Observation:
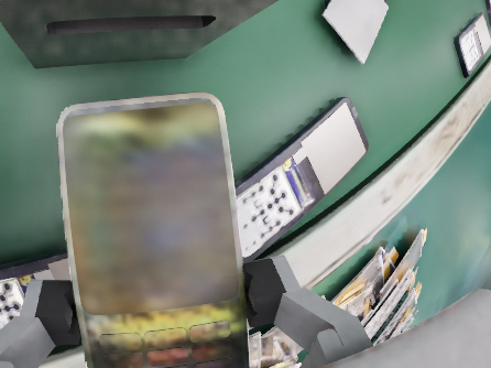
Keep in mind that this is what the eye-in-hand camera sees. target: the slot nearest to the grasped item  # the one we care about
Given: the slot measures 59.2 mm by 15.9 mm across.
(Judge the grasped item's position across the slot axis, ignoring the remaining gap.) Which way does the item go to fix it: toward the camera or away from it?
Toward the camera, 2.5 mm.
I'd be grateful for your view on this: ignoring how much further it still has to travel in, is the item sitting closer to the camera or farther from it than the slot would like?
farther
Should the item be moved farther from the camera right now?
No
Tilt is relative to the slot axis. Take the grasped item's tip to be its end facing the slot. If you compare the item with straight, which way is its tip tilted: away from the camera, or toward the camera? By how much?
Away from the camera, 11 degrees
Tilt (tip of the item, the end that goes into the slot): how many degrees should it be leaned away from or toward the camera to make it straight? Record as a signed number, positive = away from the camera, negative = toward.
-11°
